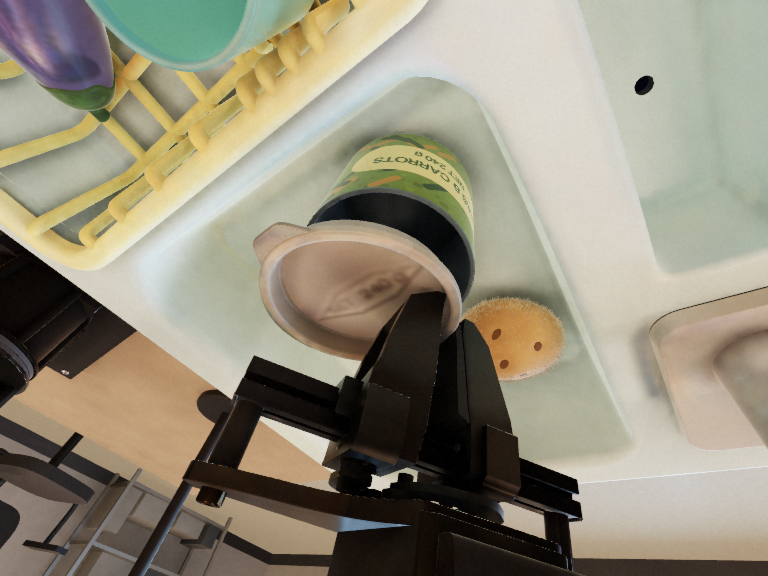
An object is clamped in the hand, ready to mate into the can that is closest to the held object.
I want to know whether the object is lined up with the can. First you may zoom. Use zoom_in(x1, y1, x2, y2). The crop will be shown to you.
zoom_in(200, 140, 500, 440)
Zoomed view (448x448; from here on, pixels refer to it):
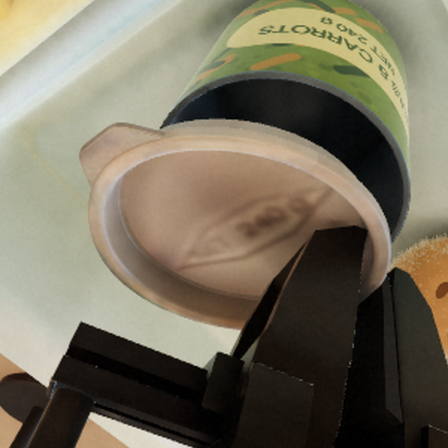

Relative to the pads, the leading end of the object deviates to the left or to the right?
Left

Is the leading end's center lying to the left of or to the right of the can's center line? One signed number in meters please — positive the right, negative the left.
-0.0054

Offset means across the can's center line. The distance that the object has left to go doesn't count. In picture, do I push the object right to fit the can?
Yes

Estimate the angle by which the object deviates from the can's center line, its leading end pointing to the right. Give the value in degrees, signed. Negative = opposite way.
-6

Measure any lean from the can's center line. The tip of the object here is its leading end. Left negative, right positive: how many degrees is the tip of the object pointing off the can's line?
-6°

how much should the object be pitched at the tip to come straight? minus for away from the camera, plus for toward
-8°

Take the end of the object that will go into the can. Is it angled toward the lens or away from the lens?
Toward the lens
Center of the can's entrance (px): (276, 194)
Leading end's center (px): (243, 221)
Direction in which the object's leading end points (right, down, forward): [0.10, -0.75, 0.66]
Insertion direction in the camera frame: [0.17, -0.63, 0.76]
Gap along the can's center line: 0.0124 m
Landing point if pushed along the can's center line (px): (254, 189)
